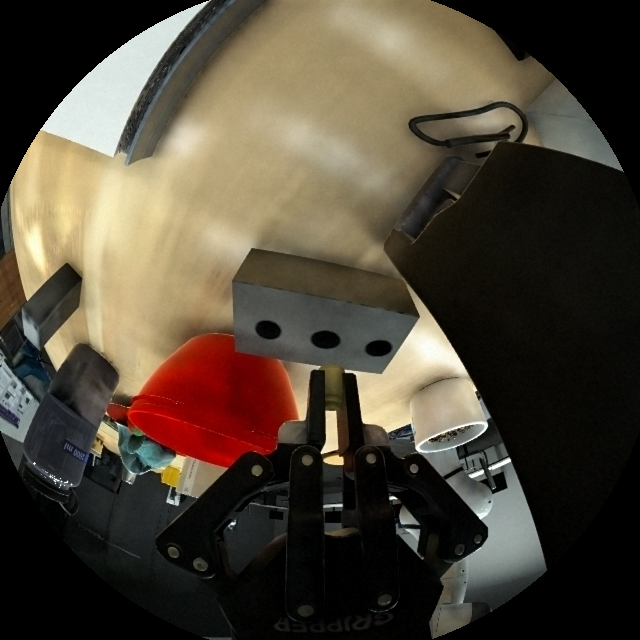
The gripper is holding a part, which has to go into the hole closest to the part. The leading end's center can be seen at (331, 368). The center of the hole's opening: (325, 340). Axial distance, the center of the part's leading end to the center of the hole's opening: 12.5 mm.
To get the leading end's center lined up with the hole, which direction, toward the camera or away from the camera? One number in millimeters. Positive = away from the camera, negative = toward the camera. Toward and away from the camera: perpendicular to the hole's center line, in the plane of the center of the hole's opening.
-8.6
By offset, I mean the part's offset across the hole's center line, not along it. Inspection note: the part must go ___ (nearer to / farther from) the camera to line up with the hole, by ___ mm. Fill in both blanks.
Nearer to, 8.6 mm
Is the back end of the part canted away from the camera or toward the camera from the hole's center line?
away
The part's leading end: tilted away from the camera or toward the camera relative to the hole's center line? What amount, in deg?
toward, 8°
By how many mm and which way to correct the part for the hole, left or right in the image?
3.0 mm left
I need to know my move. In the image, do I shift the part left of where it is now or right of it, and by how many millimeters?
Left of it, 3.0 mm
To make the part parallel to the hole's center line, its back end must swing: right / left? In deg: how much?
right, 1°
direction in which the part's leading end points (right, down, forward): [0.03, -0.77, 0.64]
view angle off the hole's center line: 47°
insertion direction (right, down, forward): [0.02, -0.67, 0.74]
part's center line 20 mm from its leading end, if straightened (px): (331, 403)
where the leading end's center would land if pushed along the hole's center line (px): (331, 350)
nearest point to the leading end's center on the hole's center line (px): (325, 358)
